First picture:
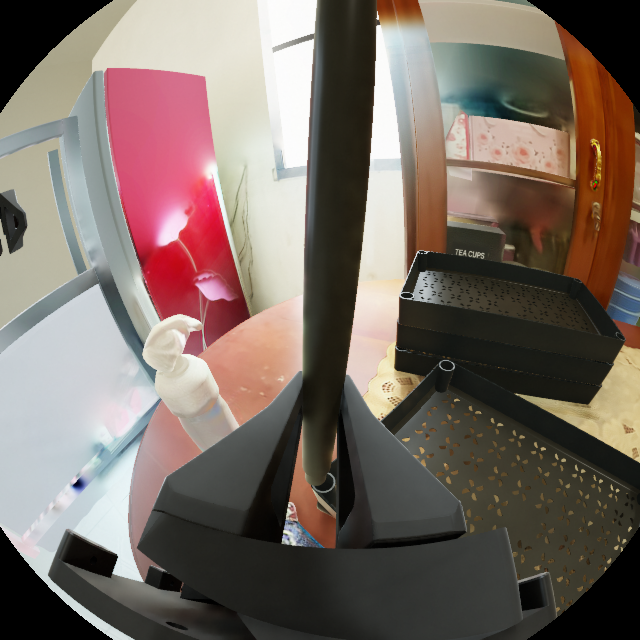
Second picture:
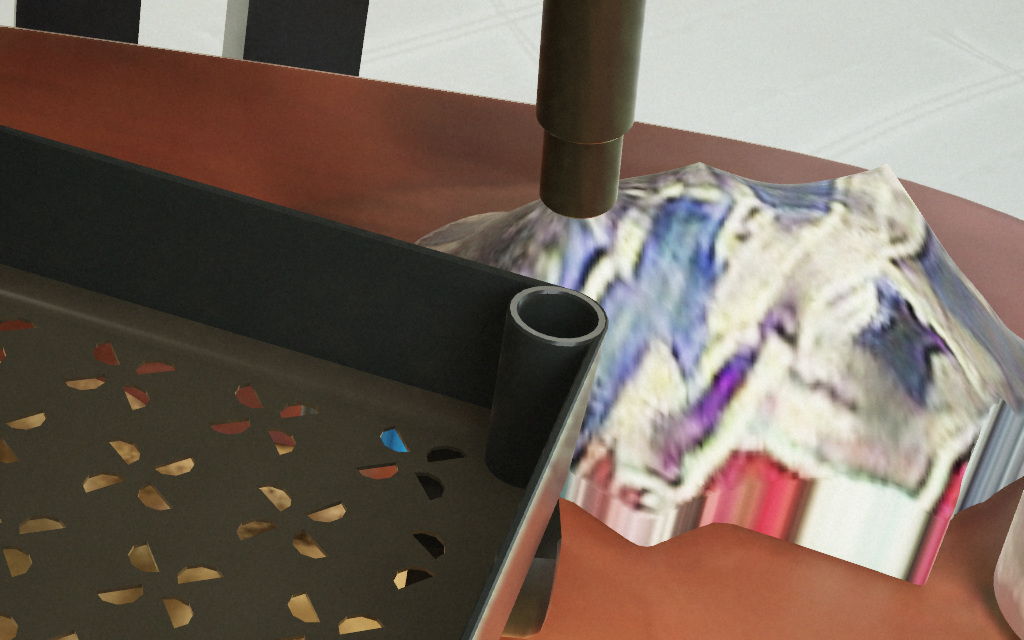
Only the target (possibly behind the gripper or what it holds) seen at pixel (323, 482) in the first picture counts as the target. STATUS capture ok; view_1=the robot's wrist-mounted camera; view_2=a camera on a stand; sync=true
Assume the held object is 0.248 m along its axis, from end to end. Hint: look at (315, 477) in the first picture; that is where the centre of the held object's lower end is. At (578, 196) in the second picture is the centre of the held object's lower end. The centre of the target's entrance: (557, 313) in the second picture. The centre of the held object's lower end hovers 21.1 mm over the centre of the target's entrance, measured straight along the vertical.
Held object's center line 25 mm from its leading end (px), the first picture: (317, 459)
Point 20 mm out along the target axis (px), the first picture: (320, 471)
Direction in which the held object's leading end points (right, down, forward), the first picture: [-0.05, 0.85, 0.52]
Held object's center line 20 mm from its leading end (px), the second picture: (586, 102)
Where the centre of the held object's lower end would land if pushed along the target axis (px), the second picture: (557, 295)
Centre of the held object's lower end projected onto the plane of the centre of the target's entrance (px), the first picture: (318, 488)
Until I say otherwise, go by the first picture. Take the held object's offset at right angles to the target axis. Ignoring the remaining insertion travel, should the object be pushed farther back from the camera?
Yes.
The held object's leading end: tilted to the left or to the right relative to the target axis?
Left
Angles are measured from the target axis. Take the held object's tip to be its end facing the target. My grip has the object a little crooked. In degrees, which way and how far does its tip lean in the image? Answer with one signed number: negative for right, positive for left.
8°
